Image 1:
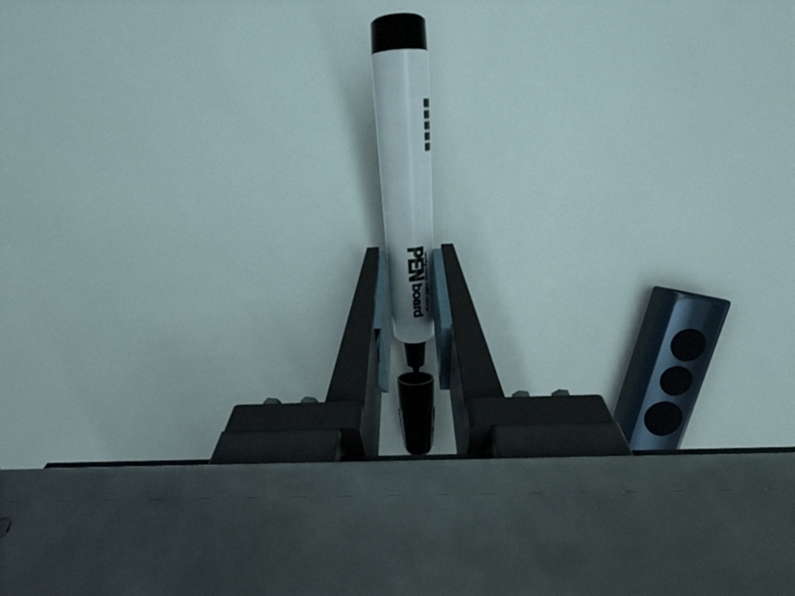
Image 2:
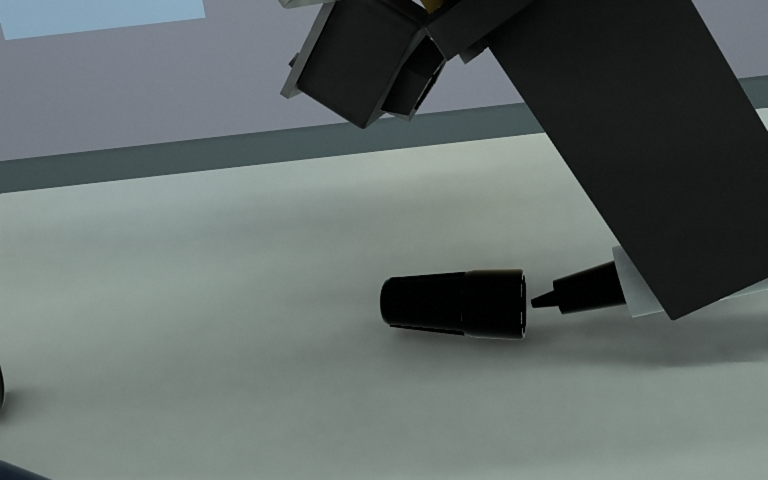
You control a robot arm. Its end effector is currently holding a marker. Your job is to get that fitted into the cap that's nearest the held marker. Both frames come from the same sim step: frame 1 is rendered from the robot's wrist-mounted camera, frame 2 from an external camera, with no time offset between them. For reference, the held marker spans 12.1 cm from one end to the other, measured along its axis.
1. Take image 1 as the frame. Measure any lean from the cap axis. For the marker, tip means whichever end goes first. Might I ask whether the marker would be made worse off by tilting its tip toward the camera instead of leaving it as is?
No
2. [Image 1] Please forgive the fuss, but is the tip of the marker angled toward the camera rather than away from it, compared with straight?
No
